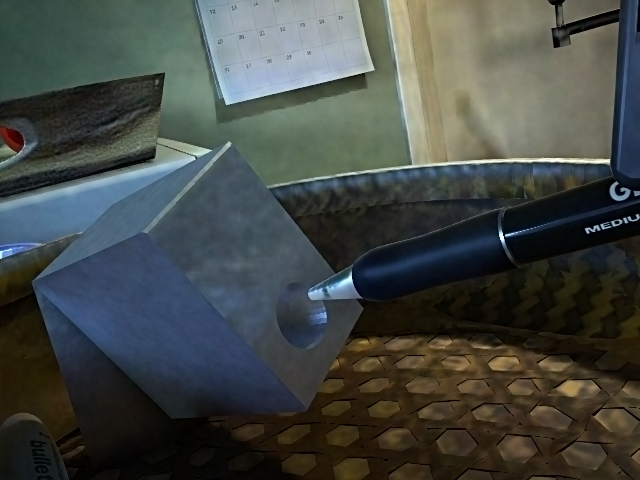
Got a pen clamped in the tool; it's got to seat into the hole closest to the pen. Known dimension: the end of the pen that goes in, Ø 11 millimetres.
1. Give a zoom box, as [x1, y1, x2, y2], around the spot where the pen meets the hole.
[200, 150, 500, 450]
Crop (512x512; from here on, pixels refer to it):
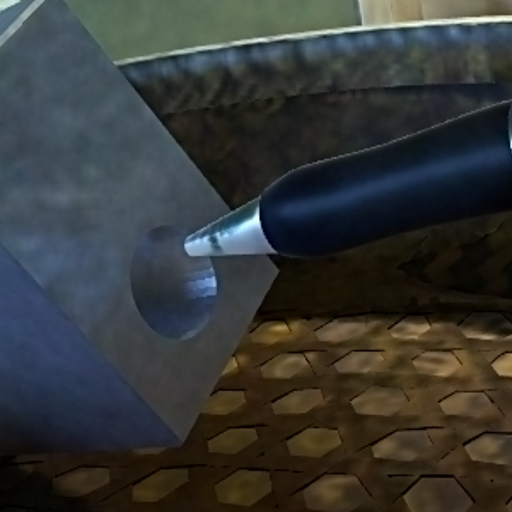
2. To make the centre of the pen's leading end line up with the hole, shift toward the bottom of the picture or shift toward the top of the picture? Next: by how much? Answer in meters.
down, 0.0041 m
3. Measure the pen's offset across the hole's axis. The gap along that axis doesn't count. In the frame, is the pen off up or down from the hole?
up
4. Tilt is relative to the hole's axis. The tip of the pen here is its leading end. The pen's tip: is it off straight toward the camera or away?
Toward, by 6°.
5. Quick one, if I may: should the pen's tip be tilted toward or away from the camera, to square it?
Away
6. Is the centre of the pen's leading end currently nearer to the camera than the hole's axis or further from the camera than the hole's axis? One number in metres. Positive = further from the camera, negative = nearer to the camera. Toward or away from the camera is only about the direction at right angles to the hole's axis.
-0.0051
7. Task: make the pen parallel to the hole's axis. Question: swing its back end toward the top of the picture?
no
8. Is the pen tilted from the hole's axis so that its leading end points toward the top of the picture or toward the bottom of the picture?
down
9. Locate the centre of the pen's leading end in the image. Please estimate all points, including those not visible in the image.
(191, 246)
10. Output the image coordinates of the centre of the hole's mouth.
(174, 281)
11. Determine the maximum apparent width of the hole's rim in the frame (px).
116 px
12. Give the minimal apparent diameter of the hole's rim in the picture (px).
84 px
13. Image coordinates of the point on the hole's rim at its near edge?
(131, 291)
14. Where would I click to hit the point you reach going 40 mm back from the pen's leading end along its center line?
(468, 167)
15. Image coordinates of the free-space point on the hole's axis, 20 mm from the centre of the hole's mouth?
(281, 259)
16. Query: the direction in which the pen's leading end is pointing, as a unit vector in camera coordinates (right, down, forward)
[-0.75, 0.26, 0.61]
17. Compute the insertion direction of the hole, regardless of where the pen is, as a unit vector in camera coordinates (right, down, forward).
[-0.69, 0.22, 0.69]
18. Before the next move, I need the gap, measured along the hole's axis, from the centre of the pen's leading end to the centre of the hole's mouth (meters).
0.0099 m
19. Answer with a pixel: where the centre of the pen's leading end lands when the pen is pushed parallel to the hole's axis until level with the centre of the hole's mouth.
(141, 258)
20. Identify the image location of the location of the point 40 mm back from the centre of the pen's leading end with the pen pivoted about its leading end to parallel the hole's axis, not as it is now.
(452, 185)
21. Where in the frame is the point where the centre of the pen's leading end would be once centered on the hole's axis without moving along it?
(225, 271)
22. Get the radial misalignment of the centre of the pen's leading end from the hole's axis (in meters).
0.0065 m
